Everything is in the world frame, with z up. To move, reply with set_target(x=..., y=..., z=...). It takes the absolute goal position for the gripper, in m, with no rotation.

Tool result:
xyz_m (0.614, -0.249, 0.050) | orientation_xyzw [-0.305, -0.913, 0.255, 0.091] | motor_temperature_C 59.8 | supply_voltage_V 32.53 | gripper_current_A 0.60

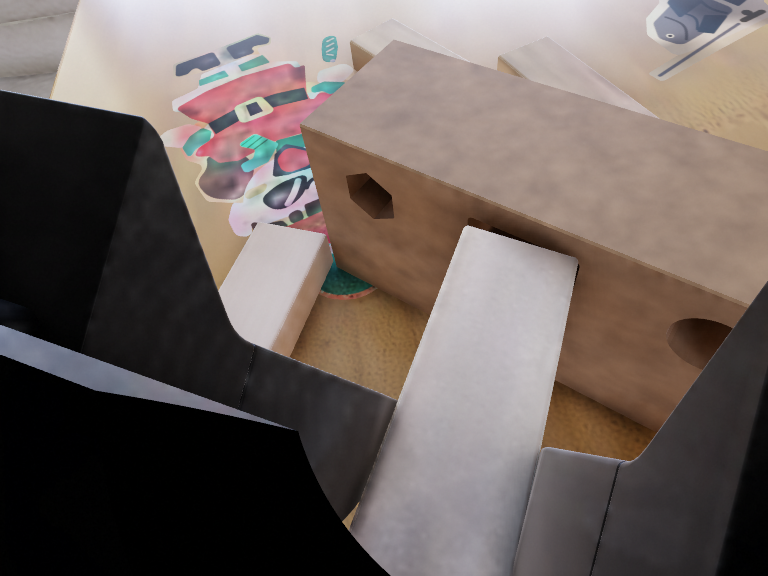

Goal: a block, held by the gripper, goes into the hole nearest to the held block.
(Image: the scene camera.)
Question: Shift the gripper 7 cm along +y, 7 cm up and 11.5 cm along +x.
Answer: set_target(x=0.729, y=-0.179, z=0.120)
